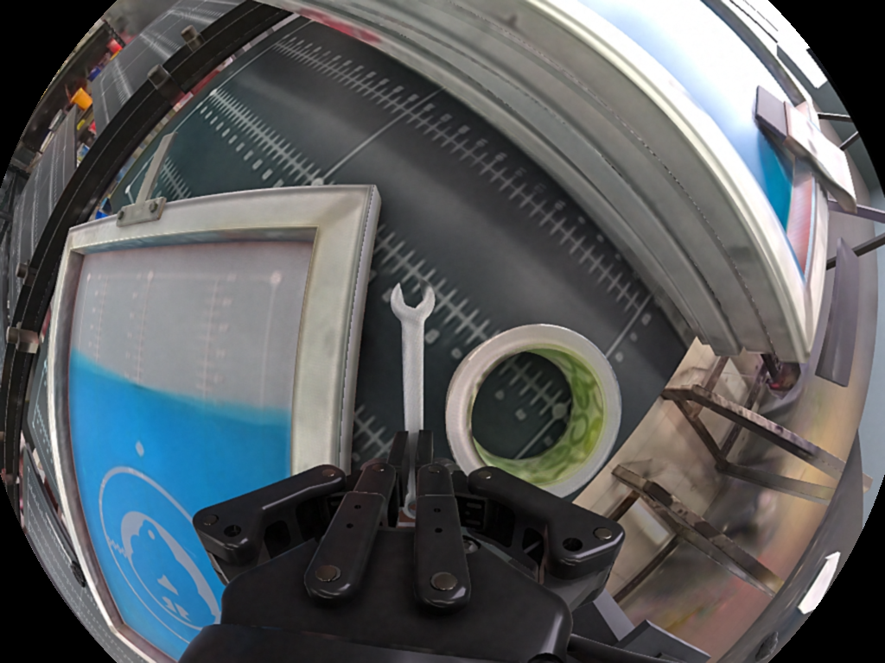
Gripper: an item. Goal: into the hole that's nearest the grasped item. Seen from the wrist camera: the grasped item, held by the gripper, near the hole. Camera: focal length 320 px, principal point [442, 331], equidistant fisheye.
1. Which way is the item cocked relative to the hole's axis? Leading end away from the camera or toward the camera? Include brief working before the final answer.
If it were straight, the item would be seen about 63° from end-on
It's seen about 53° from end-on
Its back end leans 63 - 53 = 10° toward the camera, so its leading end points away from the camera
=> Away
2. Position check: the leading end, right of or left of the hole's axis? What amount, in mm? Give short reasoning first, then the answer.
Leading end at [416, 516], hole at [409, 524]
Gap along the axis ≈ 10.8 mm
Pushed straight in, it lands at [417, 532]
Its miss has a component of 7.2 px right
Scale that way ≈ 1.7 px/mm
Offset = 7.2 / 1.7 = 4.2 mm
=> 4.2 mm right
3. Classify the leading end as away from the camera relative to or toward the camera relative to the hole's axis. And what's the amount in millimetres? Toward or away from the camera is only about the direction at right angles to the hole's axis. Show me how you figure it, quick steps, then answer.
Leading end at [416, 516], hole at [409, 524]
Gap along the axis ≈ 10.8 mm
Pushed straight in, it lands at [417, 532]
Its miss has a component of 8.3 px toward the camera
Scale that way ≈ 0.78 px/mm
Offset = 8.3 / 0.78 = 10.6 mm
=> 10.6 mm toward
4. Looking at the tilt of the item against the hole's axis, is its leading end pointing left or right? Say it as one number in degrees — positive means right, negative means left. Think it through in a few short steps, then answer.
Leading end at [416, 516]
50 mm back along its center line: [414, 439]
If it were straight, that would be at [414, 434]
The difference has a component of 0.3 px left
At about 1.92 px/mm, that's 0.3 / 1.92 = 0.2 mm
Its back end leans asin(0.2 / 50) = 0° that way
=> 0
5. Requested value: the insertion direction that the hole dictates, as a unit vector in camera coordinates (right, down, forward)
[0.01, 0.99, -0.10]
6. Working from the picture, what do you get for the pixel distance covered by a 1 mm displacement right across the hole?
1.7
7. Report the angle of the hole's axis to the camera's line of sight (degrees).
61
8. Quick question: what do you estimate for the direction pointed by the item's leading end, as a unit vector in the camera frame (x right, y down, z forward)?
[0.00, 1.00, 0.07]
